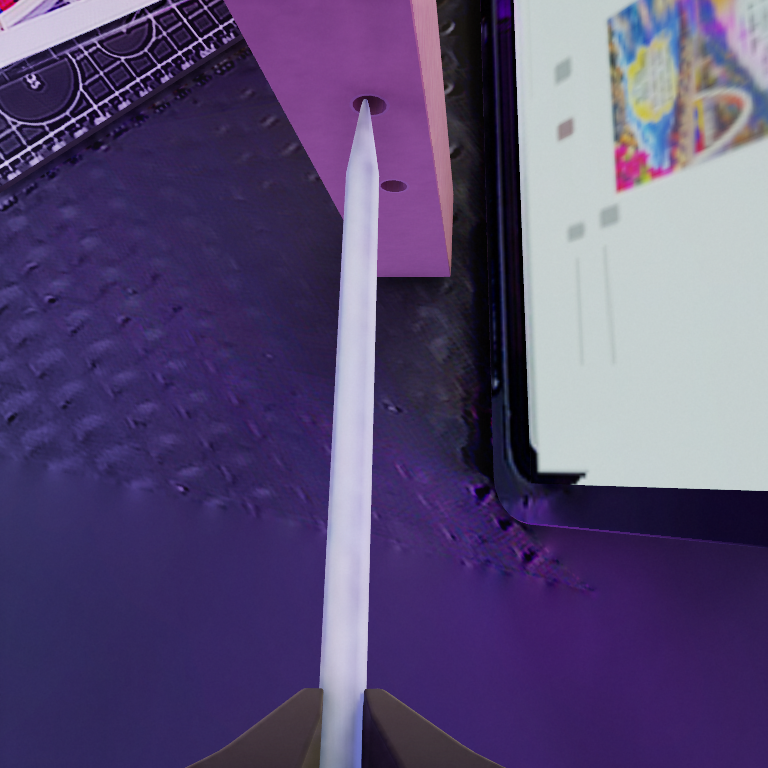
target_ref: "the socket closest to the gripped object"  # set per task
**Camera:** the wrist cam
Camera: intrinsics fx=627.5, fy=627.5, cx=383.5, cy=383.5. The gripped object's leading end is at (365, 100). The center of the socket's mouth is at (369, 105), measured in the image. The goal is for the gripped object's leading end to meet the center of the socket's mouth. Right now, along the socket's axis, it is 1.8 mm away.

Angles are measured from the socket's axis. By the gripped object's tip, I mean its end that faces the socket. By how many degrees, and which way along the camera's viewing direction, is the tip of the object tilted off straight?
15° away from the camera
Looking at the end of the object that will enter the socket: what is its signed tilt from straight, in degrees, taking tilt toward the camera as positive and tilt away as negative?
-15°
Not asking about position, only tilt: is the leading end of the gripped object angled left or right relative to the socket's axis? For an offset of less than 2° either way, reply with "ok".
ok
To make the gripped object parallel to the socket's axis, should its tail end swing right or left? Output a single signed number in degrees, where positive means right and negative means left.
-1
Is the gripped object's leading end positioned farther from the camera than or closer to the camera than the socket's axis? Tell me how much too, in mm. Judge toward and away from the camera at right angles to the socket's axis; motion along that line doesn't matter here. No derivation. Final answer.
closer, 4.7 mm
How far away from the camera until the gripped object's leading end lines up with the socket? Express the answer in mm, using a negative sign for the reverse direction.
4.7
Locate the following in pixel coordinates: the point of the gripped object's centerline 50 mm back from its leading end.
(357, 324)
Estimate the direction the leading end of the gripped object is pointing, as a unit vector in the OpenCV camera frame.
[0.02, -0.93, 0.38]
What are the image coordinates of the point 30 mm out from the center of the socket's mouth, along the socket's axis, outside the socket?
(362, 245)
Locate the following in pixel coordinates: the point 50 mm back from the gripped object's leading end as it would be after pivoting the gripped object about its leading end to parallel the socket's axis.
(352, 347)
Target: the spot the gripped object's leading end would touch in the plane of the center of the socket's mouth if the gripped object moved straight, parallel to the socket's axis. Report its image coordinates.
(365, 92)
